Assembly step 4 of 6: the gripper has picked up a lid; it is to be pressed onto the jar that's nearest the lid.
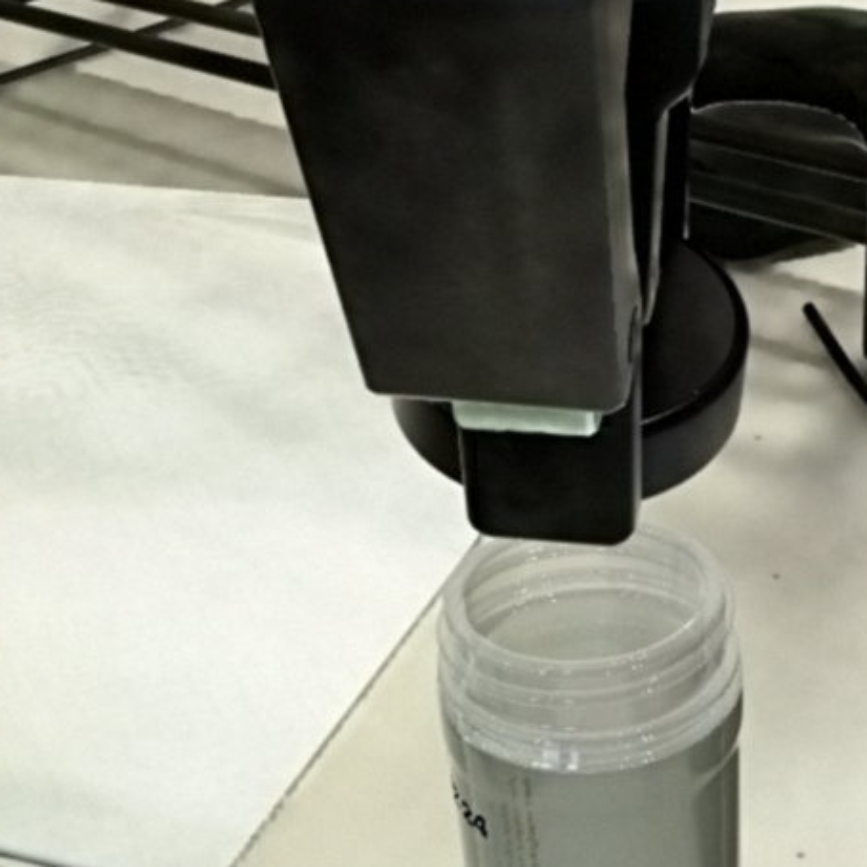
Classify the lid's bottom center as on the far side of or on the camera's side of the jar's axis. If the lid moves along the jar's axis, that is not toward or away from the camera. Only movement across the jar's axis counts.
Far side
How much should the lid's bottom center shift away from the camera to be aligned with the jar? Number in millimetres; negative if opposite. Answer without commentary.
-3.7
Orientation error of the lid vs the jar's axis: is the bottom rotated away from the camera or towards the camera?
Away
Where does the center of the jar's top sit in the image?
(582, 585)
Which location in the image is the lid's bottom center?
(565, 385)
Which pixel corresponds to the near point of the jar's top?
(588, 670)
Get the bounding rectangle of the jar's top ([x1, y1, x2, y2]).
[441, 510, 724, 670]
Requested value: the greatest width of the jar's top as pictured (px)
284
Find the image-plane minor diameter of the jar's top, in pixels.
158
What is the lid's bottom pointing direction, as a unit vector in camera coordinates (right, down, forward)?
[-0.02, 0.64, 0.77]
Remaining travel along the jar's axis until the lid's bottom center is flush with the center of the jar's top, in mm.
31.7 mm
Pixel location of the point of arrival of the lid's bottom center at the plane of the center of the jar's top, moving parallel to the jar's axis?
(579, 572)
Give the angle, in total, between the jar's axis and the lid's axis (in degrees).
16
